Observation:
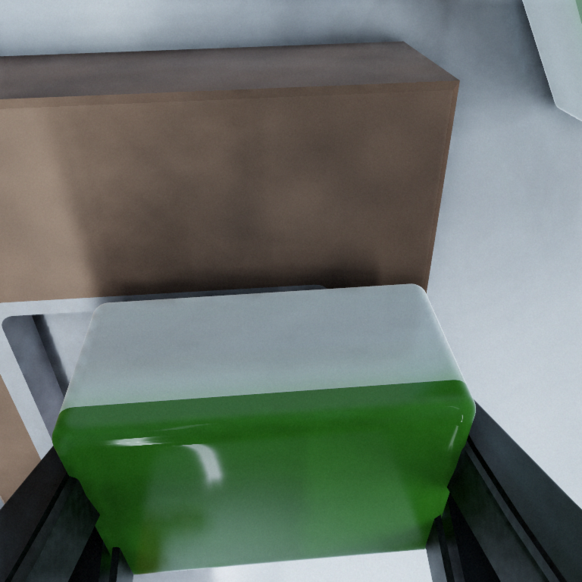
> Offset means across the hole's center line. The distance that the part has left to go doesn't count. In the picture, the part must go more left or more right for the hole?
More left
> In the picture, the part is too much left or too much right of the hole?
Too much right
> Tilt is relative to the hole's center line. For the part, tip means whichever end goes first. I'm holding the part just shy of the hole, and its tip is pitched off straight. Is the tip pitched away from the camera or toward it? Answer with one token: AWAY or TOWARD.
TOWARD
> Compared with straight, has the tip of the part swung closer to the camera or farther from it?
closer
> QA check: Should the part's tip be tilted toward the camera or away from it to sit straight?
The tip should be tilted 4° away from the camera.
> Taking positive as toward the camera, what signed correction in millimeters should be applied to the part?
-10.9 mm
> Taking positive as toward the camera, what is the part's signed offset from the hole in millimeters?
+10.9 mm
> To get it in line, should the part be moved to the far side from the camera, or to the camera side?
To the far side from the camera, 10.9 mm.
